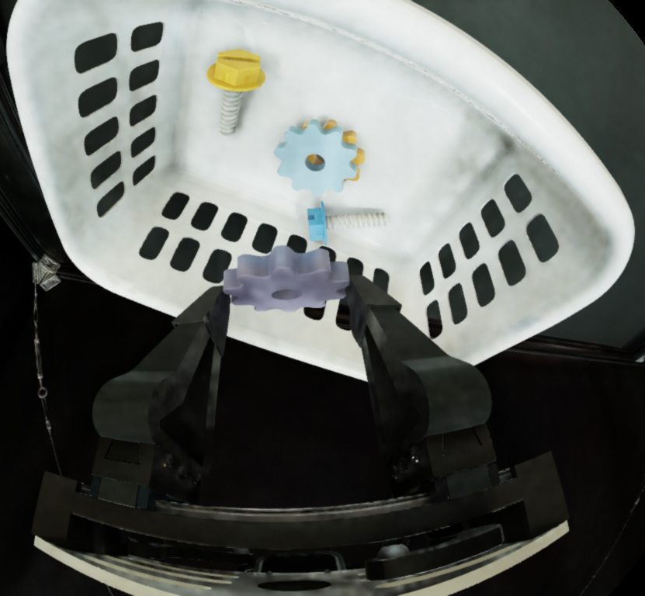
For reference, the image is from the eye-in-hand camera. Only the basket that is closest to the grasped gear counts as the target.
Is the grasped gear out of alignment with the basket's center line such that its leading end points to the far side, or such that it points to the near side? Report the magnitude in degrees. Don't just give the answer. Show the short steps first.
Leading end at (286, 275)
10 mm back along its center line: (287, 296)
If it were straight, that would be at (281, 293)
The difference has a component of 2.6 px to the far side
At about 1.3 px/mm, that's 2.6 / 1.3 = 2.0 mm
Its tail end leans asin(2.0 / 10) = 12° that way, so its leading end points to the near side
Answer: 12 degrees to the near side

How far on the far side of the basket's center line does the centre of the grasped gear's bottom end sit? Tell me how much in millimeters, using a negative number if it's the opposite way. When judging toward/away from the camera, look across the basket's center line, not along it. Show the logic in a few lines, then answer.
Leading end at (286, 275), basket at (293, 241)
Gap along the axis ≈ 10.2 mm
Pushed straight in, it lands at (291, 258)
Its miss has a component of 16.3 px to the far side
Scale that way ≈ 1.5 px/mm
Offset = 16.3 / 1.5 = 10.9 mm
Answer: +10.9

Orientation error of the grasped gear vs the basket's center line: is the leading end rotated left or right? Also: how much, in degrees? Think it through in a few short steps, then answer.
Leading end at (286, 275)
10 mm back along its center line: (287, 296)
If it were straight, that would be at (281, 293)
The difference has a component of 7.0 px right
At about 2.38 px/mm, that's 7.0 / 2.38 = 2.9 mm
Its tail end leans asin(2.9 / 10) = 17° that way, so its leading end points left
Answer: 17 degrees left
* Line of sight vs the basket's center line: 47 degrees
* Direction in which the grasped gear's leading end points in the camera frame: [-0.04, -0.94, 0.33]
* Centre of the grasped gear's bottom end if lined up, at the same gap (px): (288, 259)
